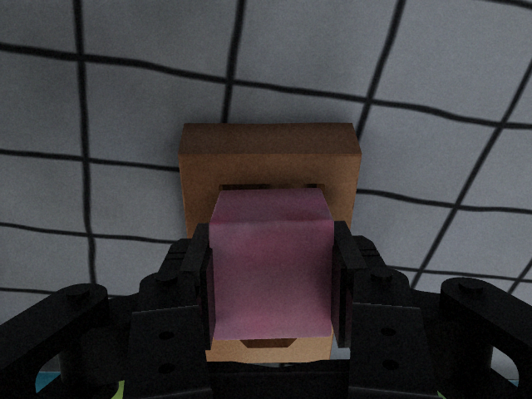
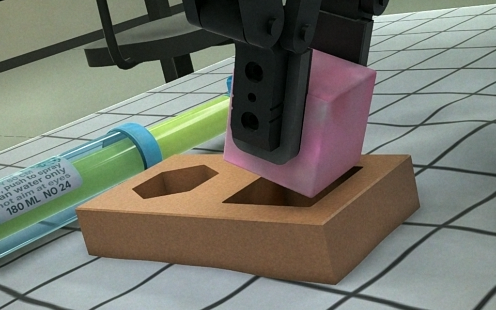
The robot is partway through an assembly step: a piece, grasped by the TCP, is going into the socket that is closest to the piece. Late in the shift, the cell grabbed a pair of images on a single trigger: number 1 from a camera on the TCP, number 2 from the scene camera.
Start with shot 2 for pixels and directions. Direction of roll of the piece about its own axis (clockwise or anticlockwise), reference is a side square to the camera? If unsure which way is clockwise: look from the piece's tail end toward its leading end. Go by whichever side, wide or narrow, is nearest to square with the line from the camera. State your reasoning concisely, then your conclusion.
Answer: Across its leading end, its midline runs from (249, 143) to (337, 180)
Square to the camera, that would run from (240, 154) to (344, 169)
So it's rolled about 28° clockwise
=> Clockwise

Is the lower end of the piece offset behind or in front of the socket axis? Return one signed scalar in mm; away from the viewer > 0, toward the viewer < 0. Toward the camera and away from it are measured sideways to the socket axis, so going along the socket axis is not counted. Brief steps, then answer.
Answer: Shot 2: leading end at (292, 161), socket at (293, 184)
Shot 1: leading end at (271, 238), socket at (270, 226)
Let g be the gap along the axis, d the offset away from shot 2's camera, and s the offset to the right in shot 2
s ≈ 1.4 mm
In shot 2 it looks 7.6 mm out along the axis: 0.95 g + 0.32 d = 7.6
In shot 1 it looks 0.0 mm across the axis (right is positive): -0.82 d - 0.57 s = 0.0
Solving: g = 8.3 mm, d = -1.0 mm
=> -1.0

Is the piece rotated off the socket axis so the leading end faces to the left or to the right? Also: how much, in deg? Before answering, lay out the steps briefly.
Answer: Leading end at (292, 161)
10 mm back along its center line: (296, 135)
If it were straight, that would be at (286, 133)
The difference has a component of 9.2 px to the right
At about 3.0 px/mm, that's 9.2 / 3.0 = 3.1 mm
Its tail end leans asin(3.1 / 10) = 18° that way, so its leading end points to the left
=> 18° left

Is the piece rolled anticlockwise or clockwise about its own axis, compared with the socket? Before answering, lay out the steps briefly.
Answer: Across its leading end, its midline runs from (249, 143) to (337, 180)
Matched to the socket, that would run from (250, 143) to (336, 180)
So it's rolled about 2° anticlockwise
=> Anticlockwise

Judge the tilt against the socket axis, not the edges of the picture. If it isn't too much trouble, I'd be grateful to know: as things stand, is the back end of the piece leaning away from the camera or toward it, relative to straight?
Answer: Toward

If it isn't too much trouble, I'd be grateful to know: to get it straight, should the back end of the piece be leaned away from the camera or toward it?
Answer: Away
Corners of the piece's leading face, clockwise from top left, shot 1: (219, 189), (321, 187), (320, 285), (224, 287)
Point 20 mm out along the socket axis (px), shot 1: (272, 267)
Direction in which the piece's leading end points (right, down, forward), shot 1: [-0.01, -0.28, 0.96]
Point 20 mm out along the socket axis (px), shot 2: (280, 129)
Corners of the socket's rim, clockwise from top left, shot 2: (220, 203), (278, 165), (365, 166), (310, 207)
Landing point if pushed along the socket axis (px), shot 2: (297, 184)
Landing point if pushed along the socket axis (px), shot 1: (270, 222)

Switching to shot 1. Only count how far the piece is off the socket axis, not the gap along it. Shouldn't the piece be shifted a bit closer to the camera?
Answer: No

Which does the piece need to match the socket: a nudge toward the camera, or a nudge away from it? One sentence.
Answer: It needs a nudge away from the camera.
